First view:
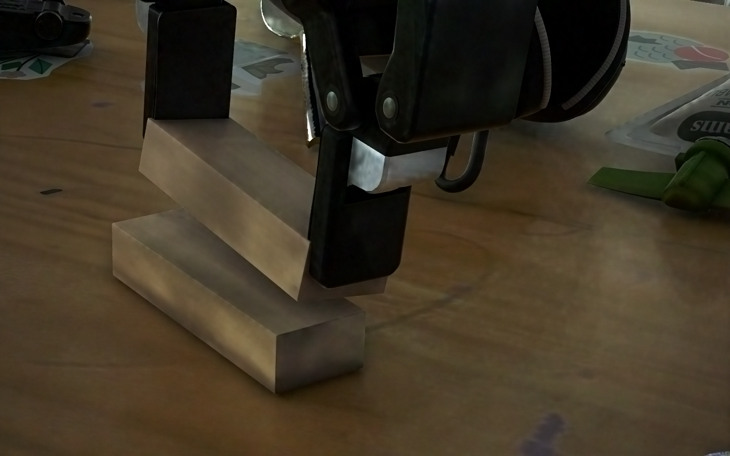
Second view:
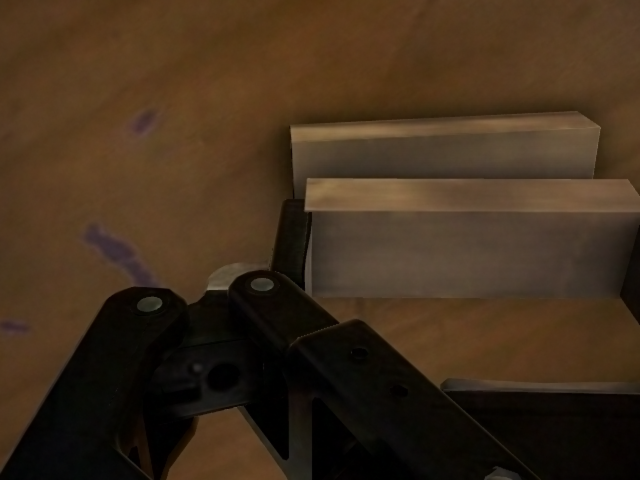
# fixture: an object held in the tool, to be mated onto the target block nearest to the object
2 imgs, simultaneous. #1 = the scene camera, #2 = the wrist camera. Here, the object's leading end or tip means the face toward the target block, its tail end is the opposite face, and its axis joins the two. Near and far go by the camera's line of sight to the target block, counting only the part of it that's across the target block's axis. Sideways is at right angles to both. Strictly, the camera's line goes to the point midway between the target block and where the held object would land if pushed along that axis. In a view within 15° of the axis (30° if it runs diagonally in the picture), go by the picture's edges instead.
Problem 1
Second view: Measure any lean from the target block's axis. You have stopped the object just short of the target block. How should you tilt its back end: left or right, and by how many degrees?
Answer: Right, 9°
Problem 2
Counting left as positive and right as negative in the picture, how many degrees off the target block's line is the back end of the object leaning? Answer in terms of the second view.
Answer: 9°
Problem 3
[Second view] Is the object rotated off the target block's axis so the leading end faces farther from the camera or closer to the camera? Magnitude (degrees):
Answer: closer, 5 degrees
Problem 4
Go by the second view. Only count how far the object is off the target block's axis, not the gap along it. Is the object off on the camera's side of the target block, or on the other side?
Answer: the other side
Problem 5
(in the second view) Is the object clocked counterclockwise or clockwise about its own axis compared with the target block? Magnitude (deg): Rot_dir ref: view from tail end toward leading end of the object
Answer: clockwise, 1 degree
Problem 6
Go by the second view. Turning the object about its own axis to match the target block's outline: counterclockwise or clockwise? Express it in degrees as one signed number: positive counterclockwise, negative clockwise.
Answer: 1
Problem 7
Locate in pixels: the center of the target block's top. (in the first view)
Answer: [232, 264]
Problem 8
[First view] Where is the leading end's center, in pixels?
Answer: [255, 229]
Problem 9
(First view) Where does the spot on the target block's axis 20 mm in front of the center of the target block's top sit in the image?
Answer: [233, 186]
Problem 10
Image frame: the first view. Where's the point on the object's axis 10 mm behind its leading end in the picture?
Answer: [262, 191]
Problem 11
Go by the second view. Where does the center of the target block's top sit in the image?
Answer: [445, 181]
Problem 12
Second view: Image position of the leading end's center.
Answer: [460, 222]
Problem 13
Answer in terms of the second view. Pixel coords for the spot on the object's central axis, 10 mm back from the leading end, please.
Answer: [467, 245]
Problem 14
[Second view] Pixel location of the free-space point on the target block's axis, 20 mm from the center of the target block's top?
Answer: [465, 214]
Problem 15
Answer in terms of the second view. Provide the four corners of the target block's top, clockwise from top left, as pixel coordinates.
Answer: [289, 140], [602, 125], [588, 220], [294, 235]
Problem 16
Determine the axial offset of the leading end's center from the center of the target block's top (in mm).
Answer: 6.4 mm
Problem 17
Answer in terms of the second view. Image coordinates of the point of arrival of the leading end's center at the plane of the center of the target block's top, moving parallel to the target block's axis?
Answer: [454, 211]
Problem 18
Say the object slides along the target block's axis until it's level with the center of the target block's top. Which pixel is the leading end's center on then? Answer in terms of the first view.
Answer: [254, 253]
